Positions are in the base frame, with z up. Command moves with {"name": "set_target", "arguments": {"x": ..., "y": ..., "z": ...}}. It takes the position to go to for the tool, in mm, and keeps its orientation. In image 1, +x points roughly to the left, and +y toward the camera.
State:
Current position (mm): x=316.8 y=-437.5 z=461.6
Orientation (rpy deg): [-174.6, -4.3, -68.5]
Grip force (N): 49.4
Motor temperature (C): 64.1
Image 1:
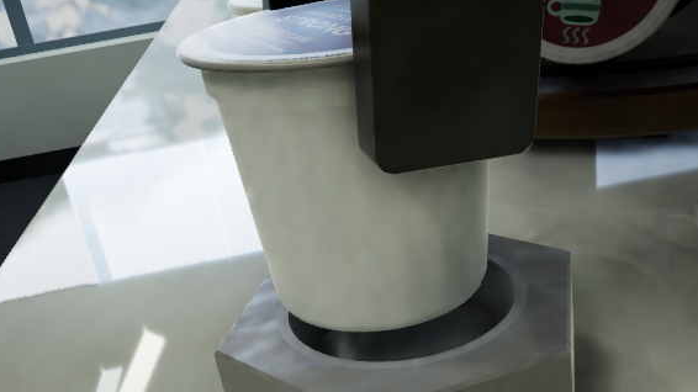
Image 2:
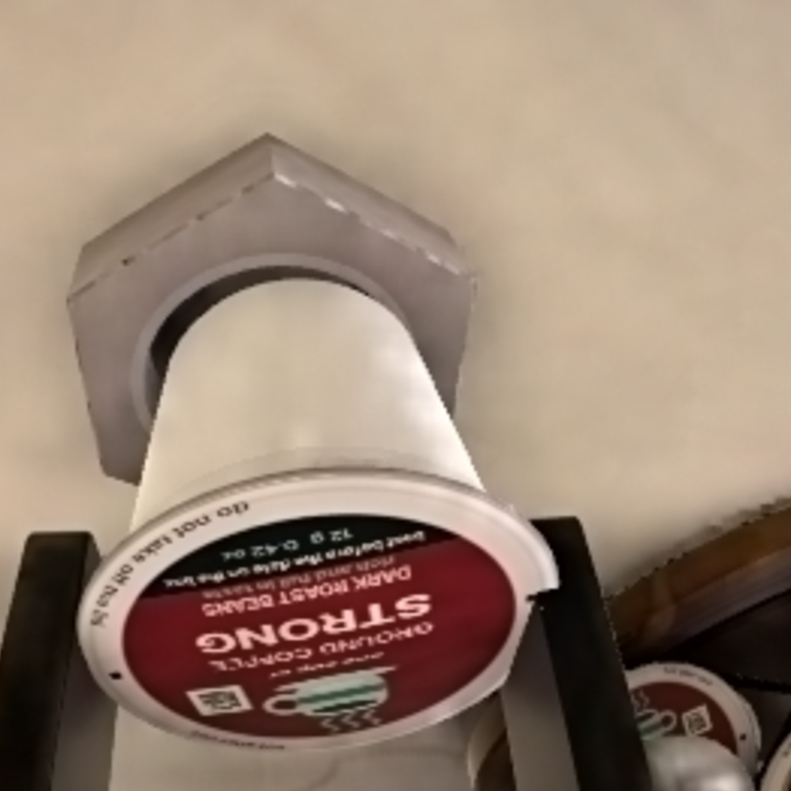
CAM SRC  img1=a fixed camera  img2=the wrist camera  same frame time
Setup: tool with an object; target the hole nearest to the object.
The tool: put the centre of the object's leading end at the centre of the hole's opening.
{"name": "set_target", "arguments": {"x": 313.9, "y": -436.2, "z": 458.3}}
